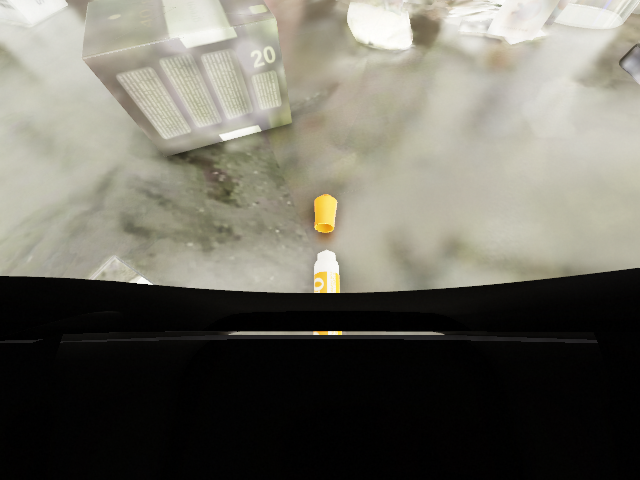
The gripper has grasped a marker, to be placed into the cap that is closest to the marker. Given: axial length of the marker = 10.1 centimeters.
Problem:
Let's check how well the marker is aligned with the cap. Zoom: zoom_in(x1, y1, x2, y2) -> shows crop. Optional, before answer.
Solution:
zoom_in(270, 190, 380, 300)
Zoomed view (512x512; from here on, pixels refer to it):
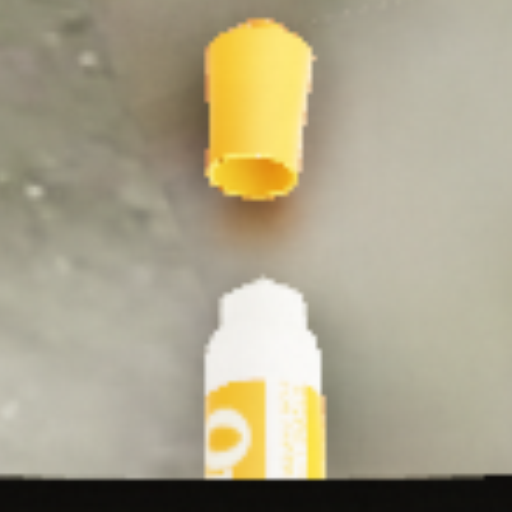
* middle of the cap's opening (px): [252, 176]
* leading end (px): [262, 279]
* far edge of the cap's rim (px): [251, 195]
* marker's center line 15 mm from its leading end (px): [263, 369]
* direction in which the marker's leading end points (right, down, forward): [0.00, -0.86, 0.50]
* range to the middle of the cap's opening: 17.4 cm
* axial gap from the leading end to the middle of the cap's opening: 20 mm
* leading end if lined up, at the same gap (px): [246, 286]
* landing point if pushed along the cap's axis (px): [267, 168]
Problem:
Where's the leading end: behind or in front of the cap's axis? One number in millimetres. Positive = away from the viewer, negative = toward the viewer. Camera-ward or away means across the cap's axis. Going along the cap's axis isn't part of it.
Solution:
-3
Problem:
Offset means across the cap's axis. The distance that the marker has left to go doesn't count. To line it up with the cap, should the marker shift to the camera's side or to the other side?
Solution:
the other side
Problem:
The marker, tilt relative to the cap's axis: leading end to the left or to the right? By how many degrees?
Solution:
left, 4°
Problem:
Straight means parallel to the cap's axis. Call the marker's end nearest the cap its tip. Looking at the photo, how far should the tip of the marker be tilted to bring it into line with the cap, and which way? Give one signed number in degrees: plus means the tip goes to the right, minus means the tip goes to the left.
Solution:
4°
